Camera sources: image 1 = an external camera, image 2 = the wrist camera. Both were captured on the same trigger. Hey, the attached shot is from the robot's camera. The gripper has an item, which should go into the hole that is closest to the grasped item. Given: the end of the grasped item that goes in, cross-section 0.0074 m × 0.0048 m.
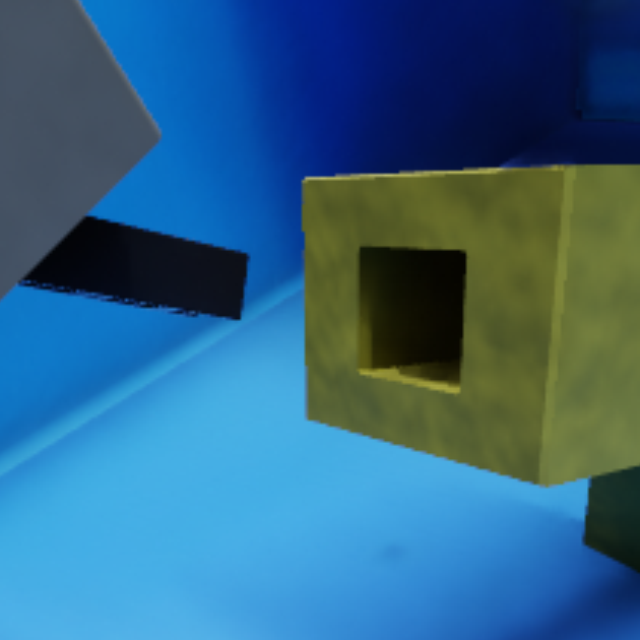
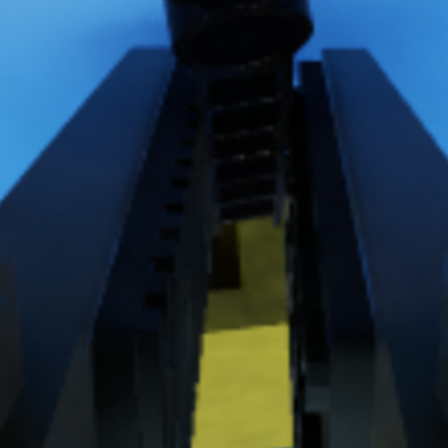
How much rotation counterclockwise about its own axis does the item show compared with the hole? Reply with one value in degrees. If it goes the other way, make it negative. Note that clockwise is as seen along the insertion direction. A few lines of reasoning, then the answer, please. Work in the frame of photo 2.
Across its leading end, its midline runs from [209, 216] to [278, 204]
Matched to the hole, that would run from [208, 214] to [279, 206]
So it's rolled about 3° counterclockwise
So: 3
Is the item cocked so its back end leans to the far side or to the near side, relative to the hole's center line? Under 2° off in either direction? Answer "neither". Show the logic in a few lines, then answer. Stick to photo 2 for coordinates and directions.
Leading end at [244, 210]
30 mm back along its center line: [240, 100]
If it were straight, that would be at [233, 28]
The difference has a component of 66.3 px to the near side
At about 9.61 px/mm, that's 66.3 / 9.61 = 6.9 mm
Its back end leans asin(6.9 / 30) = 13° that way, so its leading end points to the far side
So: near side
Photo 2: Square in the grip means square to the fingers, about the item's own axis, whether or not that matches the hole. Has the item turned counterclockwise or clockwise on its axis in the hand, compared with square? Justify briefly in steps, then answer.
Across its leading end, its midline runs from [209, 216] to [278, 204]
Square in the fingers, that would run from [208, 210] to [279, 210]
So it's rolled about 10° counterclockwise
So: counterclockwise
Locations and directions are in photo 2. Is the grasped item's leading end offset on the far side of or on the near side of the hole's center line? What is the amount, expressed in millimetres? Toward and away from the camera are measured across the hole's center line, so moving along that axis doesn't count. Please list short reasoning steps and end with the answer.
Photo 2: leading end at [244, 210], hole at [186, 255]
Photo 1: leading end at [219, 286], hole at [407, 317]
Let g be the gap along the axis, d the offset away from photo 2's camera, and s the offset to the right in photo 2
s ≈ 6.8 mm
In photo 2 it looks 3.7 mm out along the axis: 0.48 g + 0.88 d - 0.05 s = 3.7
In photo 1 it looks 14.2 mm out along the axis: 0.77 g + 0.1 d + 0.64 s = 14.2
Solving: g = 13.1 mm, d = -2.6 mm
So: 2.6 mm to the near side
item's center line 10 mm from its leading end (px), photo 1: [99, 261]
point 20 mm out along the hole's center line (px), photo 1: [185, 341]
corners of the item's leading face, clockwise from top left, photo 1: [199, 254], [249, 253], [240, 321], [191, 317]
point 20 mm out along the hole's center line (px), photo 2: [172, 160]
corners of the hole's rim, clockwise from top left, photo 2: [128, 223], [236, 210], [247, 287], [134, 301]
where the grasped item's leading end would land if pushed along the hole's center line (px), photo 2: [247, 269]
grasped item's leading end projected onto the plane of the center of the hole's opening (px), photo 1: [356, 276]
